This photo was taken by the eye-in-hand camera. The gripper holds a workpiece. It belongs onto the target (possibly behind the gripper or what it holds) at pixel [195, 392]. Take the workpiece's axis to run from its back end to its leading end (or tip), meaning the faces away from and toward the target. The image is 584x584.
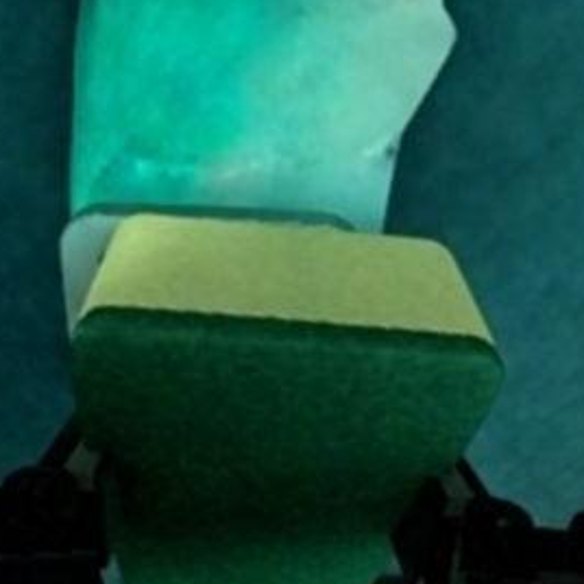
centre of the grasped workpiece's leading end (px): (262, 415)
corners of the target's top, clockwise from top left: (37, 202), (372, 231), (296, 503), (92, 480)
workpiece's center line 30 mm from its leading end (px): (258, 524)
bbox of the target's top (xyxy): [37, 202, 372, 503]
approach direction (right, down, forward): [0.08, -0.56, 0.82]
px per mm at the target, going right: 3.8
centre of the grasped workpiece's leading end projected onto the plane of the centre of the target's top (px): (263, 386)

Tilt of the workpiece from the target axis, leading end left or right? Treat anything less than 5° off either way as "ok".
ok

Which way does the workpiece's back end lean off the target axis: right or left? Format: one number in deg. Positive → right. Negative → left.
1

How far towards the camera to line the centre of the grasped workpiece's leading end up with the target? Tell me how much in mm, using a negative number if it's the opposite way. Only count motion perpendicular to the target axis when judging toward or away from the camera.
-5.1

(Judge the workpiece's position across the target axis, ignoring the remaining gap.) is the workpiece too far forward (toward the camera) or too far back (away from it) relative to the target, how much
too far forward, 5.1 mm

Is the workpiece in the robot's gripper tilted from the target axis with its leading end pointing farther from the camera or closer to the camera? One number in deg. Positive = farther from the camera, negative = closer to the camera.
0
